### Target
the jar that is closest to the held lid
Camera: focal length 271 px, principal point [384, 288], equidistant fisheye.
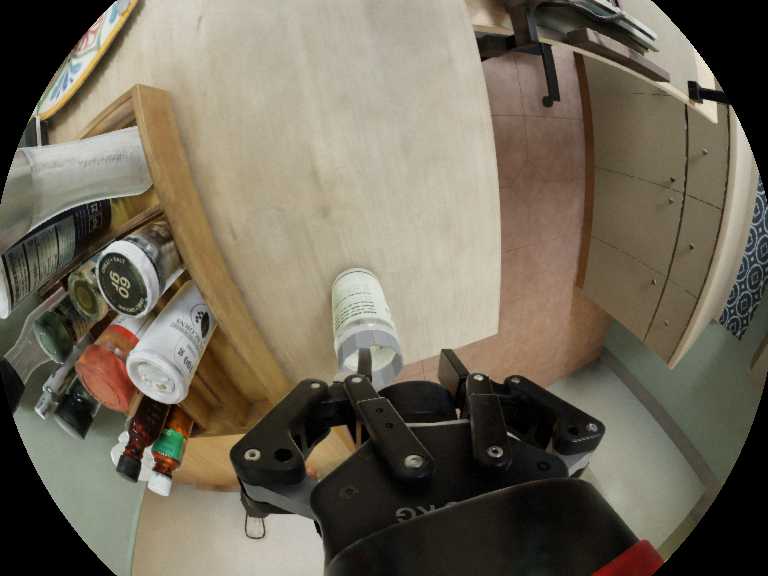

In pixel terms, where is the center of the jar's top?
[372, 368]
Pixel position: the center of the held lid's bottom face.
[409, 407]
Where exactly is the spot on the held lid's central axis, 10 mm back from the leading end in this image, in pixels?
[411, 422]
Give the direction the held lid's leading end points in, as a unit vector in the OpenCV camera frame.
[-0.05, -0.51, 0.86]
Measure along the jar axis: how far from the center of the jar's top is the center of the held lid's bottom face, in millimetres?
36 mm
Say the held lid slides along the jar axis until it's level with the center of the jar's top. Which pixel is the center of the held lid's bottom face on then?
[395, 363]
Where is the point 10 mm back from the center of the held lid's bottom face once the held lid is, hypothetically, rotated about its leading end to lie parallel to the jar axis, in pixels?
[414, 421]
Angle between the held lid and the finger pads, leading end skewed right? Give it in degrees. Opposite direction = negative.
0
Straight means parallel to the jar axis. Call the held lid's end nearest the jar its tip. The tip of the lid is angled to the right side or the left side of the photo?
It is angled to the right side.
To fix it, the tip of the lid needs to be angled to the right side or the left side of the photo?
It needs to be angled to the left side.
